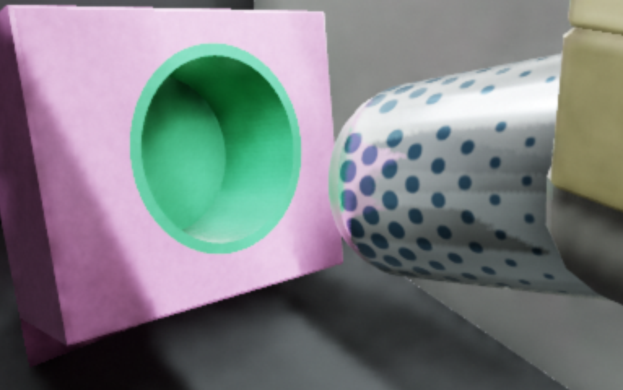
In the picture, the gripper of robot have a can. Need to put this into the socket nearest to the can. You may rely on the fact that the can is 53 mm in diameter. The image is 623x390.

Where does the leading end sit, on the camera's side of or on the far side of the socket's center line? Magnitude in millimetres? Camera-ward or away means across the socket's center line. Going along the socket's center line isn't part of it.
32.9 mm to the far side
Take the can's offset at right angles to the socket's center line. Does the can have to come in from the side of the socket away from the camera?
Yes
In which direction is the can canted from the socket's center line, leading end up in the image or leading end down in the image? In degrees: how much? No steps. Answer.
1° down
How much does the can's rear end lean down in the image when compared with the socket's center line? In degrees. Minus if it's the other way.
-1
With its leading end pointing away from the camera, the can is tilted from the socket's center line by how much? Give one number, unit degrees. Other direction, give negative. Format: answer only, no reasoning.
0
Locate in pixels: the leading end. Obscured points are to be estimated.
(382, 182)
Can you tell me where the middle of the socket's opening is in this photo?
(223, 151)
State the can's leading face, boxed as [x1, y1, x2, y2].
[325, 102, 431, 261]
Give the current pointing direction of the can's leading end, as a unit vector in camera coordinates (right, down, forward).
[-0.58, -0.07, 0.81]
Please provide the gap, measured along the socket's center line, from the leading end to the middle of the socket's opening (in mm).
33.1
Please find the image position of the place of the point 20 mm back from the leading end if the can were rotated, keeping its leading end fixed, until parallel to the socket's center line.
(441, 182)
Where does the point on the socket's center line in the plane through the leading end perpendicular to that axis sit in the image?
(297, 145)
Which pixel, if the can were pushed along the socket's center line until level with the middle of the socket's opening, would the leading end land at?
(305, 183)
